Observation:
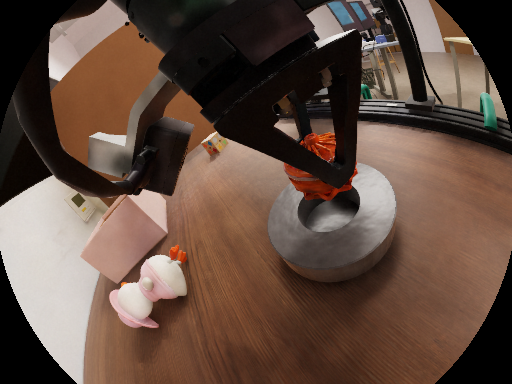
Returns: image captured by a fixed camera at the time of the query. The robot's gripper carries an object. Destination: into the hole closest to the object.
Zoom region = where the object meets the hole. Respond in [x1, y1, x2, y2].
[260, 100, 430, 270]
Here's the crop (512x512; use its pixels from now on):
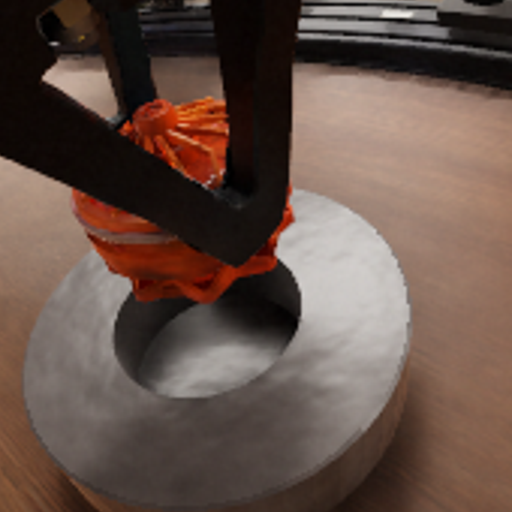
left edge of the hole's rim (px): (113, 345)
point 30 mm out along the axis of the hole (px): (170, 227)

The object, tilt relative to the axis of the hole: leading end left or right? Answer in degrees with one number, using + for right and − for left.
-1
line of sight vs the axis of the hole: 44°
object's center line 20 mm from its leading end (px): (175, 169)
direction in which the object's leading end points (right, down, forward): [0.48, 0.71, 0.52]
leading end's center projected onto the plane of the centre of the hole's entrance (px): (217, 287)
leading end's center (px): (199, 234)
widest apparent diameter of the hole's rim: 196 px
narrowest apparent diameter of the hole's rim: 143 px

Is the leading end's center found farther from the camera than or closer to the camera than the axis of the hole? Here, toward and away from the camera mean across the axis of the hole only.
farther
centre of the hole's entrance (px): (204, 313)
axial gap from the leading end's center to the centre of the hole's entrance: 19.3 mm
